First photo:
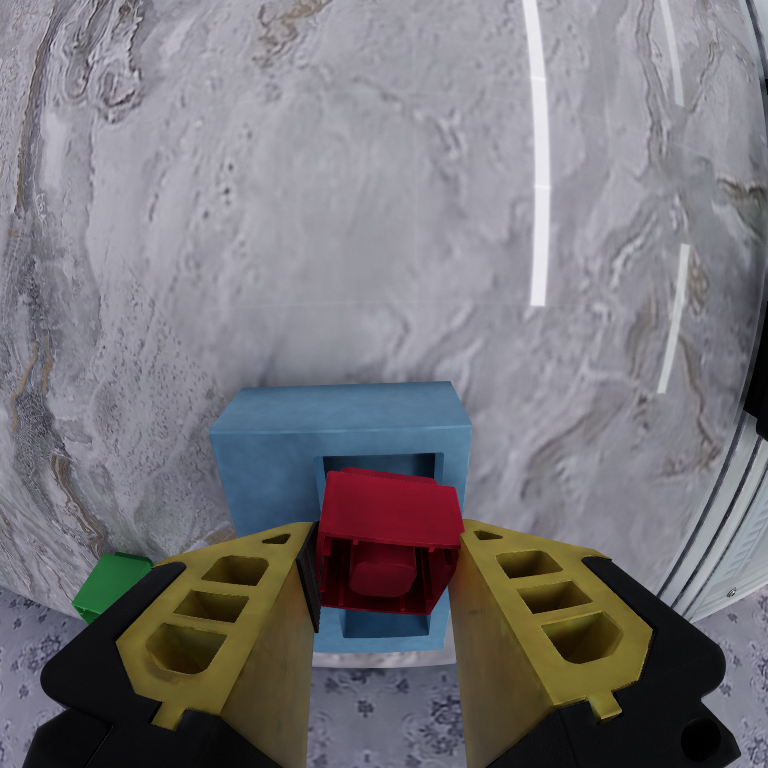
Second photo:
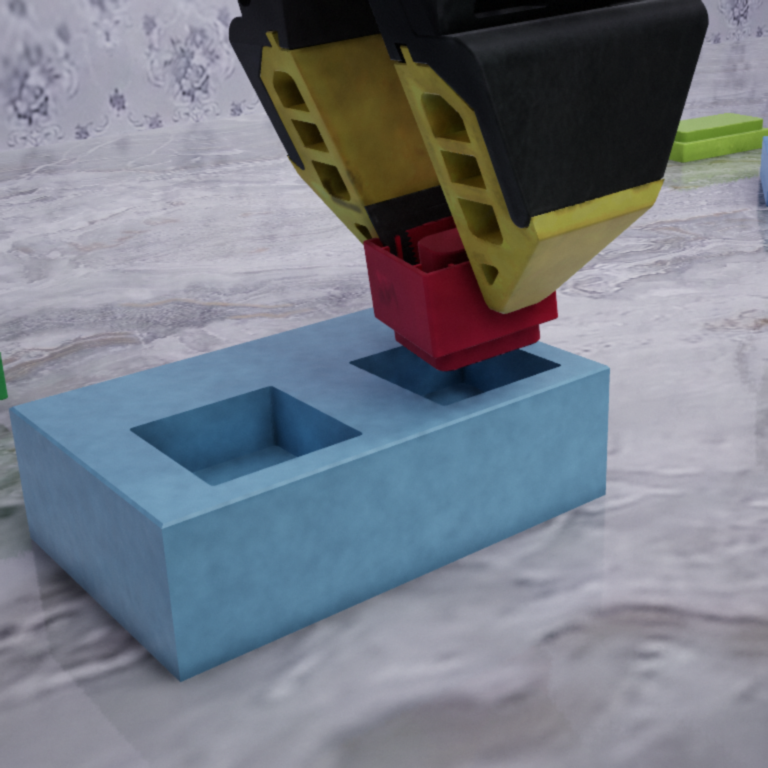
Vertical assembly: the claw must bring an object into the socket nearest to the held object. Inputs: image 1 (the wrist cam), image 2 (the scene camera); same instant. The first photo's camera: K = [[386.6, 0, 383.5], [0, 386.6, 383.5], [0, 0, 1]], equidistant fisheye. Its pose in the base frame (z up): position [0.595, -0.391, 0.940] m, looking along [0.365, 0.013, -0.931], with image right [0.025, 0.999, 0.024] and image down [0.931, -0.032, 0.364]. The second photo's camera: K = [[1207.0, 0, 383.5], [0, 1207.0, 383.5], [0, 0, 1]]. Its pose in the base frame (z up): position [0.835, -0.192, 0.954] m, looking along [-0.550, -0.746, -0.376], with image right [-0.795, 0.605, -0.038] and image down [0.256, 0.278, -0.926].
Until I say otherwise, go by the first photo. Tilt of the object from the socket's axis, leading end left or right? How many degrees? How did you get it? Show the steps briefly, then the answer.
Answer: Leading end at (381, 507)
20 mm back along its center line: (381, 566)
If it were straight, that would be at (383, 560)
The difference has a component of 1.3 px left
At about 4.25 px/mm, that's 1.3 / 4.25 = 0.3 mm
Its tail end leans asin(0.3 / 20) = 1° that way, so its leading end points right
So: Right, 1°

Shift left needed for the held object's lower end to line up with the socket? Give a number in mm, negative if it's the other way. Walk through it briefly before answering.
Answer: Leading end at (381, 507), socket at (380, 505)
Gap along the axis ≈ 5.2 mm
Pushed straight in, it lands at (381, 495)
Its miss has a component of 1.0 px right
Scale that way ≈ 3.47 px/mm
Offset = 1.0 / 3.47 = 0.3 mm
So: 0.3

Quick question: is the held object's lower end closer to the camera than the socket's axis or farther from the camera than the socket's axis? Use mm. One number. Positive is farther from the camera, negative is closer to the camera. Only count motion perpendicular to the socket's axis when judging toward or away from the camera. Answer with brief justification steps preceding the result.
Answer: The first photo: leading end at (381, 507), socket at (380, 505)
The second photo: leading end at (466, 339), socket at (453, 363)
Let g be the gap along the axis, d the offset away from the first photo's camera, and s the offset to the right in the first photo
s ≈ 0.3 mm
In the first photo it looks 0.4 mm out along the axis: 0.64 g + 0.77 d = 0.4
In the second photo it looks 5.6 mm out along the axis: 0.93 g - 0.23 d - 0.28 s = 5.6
Solving: g = 5.2 mm, d = -3.8 mm
So: -3.8

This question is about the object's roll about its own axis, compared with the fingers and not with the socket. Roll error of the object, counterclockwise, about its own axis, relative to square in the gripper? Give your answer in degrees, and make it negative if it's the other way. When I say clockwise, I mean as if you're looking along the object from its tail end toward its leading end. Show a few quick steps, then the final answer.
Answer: Across its leading end, its midline runs from (333, 500) to (428, 512)
Square in the fingers, that would run from (333, 506) to (429, 506)
So it's rolled about 11° clockwise
So: -11

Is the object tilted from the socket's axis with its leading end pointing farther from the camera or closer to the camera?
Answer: Closer

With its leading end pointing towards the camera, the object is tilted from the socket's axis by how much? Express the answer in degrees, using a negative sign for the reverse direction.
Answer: 7

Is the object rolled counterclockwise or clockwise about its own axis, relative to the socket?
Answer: Clockwise

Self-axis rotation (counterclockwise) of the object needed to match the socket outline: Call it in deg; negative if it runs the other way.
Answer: 12

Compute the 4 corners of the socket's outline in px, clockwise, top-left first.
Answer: (312, 456), (444, 452), (437, 545), (326, 548)

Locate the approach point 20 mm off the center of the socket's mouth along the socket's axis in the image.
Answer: (381, 555)

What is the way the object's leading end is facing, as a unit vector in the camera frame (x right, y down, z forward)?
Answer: [-0.01, -0.47, 0.88]

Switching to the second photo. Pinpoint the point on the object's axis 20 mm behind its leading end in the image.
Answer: (456, 258)

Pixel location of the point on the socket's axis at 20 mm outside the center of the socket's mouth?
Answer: (452, 281)

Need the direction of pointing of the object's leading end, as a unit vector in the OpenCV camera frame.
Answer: [0.14, 0.89, 0.42]

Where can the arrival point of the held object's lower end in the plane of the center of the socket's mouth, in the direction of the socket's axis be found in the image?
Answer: (466, 360)

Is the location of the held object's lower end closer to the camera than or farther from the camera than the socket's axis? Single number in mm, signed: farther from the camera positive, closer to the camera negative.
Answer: 2.2

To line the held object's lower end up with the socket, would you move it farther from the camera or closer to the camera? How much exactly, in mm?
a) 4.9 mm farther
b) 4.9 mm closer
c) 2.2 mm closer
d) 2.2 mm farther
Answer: c

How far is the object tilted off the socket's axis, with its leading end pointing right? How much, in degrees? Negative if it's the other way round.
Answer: 6

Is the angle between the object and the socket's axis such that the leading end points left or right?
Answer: Right
